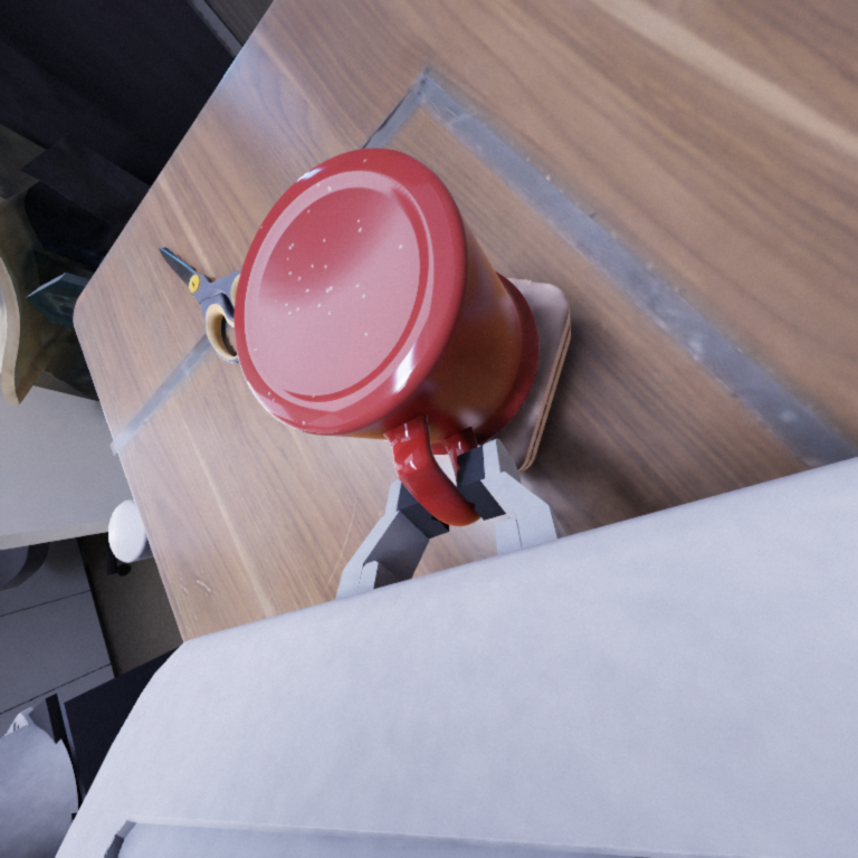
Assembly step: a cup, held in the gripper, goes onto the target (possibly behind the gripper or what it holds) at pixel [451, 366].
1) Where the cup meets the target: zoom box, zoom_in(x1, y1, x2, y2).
zoom_in(240, 160, 650, 570)
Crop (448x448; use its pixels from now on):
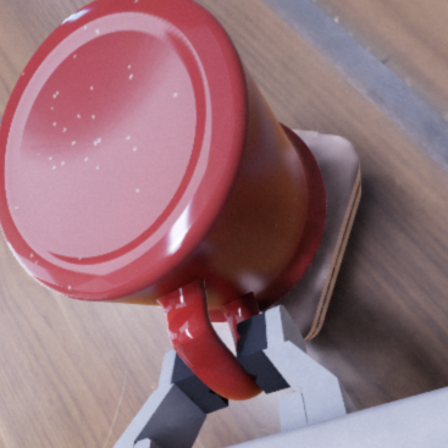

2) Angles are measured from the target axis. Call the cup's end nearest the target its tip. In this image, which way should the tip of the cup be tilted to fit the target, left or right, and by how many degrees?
Left, 2.4 degrees

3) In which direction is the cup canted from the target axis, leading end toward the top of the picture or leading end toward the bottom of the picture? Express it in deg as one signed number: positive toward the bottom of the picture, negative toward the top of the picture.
0.4

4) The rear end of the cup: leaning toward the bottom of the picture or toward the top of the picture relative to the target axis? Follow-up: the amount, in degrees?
0.4 degrees up
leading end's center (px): (218,217)
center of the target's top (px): (230,225)
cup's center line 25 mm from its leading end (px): (192,202)
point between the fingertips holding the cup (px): (233,338)
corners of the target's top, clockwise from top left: (177,126), (351,146), (293,341), (133,289)
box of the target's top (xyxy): [133, 126, 351, 341]
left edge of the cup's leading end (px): (132,228)
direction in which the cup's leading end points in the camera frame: [0.43, 0.06, 0.90]
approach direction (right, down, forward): [0.40, 0.06, 0.92]
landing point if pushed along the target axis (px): (230,225)
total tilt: 2.4 degrees
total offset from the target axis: 0.3 mm
